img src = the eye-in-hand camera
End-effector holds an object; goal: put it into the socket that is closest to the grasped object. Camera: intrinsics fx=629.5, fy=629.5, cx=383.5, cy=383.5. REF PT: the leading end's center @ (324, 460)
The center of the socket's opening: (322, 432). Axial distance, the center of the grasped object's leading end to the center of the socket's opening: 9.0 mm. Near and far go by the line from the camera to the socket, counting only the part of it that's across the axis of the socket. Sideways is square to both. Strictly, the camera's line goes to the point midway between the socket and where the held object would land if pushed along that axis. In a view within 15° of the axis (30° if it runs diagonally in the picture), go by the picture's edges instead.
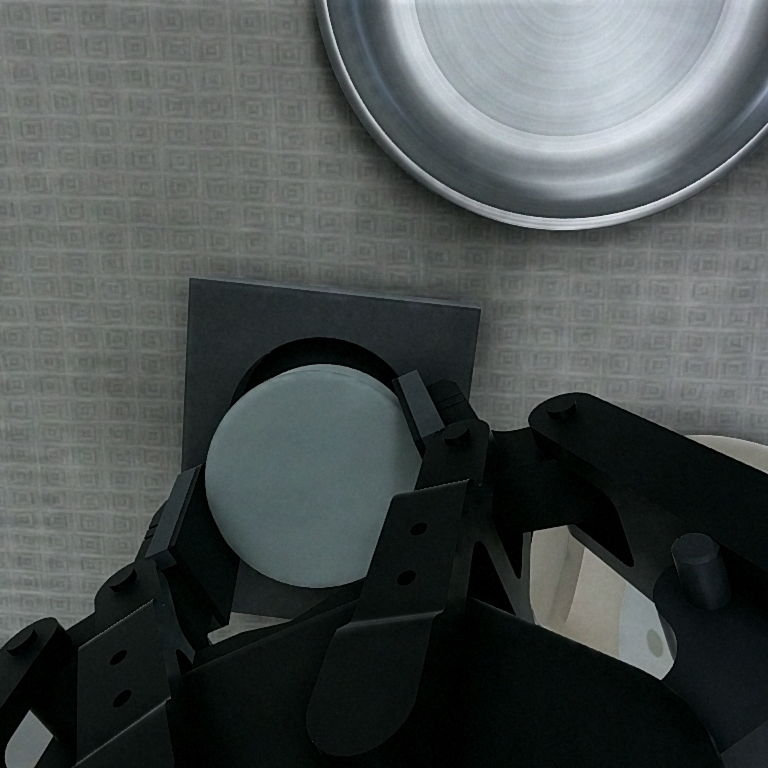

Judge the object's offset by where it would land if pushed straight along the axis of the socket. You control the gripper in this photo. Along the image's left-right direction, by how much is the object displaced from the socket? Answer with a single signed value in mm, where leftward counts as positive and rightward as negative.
-4.1 mm

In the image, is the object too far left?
No

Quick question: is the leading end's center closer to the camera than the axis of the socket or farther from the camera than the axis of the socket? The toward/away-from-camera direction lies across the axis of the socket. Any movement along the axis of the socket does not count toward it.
Farther

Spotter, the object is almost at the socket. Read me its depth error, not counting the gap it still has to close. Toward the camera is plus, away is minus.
-3.8 mm

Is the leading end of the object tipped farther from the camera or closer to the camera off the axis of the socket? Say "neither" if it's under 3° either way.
Farther

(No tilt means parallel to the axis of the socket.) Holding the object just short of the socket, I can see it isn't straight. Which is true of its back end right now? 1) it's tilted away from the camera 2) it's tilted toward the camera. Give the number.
2

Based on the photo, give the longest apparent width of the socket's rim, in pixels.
192

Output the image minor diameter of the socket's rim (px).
183

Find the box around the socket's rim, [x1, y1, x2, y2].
[227, 337, 417, 522]

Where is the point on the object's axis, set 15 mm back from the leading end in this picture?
(318, 474)

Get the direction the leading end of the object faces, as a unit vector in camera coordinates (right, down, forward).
[0.01, -0.10, 1.00]

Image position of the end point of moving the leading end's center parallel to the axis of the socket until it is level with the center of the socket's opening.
(329, 451)
